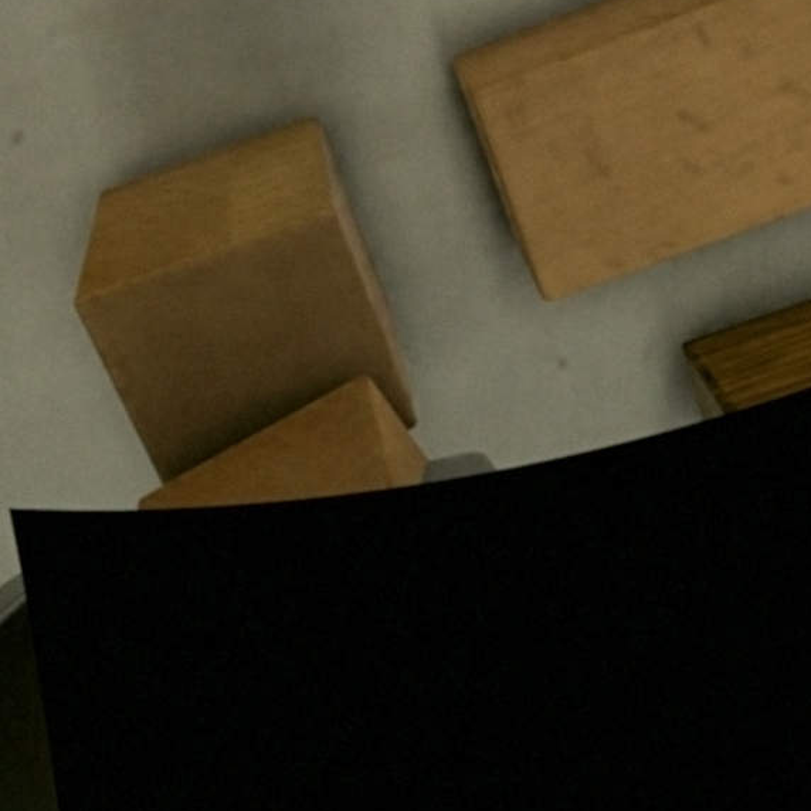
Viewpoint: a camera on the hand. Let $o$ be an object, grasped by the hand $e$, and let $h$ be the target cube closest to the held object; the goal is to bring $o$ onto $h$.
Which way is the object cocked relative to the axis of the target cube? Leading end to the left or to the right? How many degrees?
2° left
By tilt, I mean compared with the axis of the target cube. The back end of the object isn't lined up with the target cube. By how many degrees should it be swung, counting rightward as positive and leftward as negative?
-2°
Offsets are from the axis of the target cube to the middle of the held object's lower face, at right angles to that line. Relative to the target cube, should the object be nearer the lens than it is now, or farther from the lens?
Nearer
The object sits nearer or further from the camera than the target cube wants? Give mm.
Further, 19 mm.
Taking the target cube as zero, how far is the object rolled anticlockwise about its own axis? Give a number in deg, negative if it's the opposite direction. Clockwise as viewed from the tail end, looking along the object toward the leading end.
11
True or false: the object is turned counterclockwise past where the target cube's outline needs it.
True
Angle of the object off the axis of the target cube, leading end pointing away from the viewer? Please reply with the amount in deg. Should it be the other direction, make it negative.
-3
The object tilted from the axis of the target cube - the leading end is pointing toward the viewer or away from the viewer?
toward
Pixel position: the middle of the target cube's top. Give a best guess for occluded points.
(250, 368)
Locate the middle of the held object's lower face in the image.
(317, 522)
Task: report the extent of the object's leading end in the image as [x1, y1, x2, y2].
[134, 368, 491, 660]
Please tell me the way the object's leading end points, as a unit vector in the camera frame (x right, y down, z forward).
[-0.11, -0.40, 0.91]
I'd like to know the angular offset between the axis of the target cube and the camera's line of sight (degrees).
31
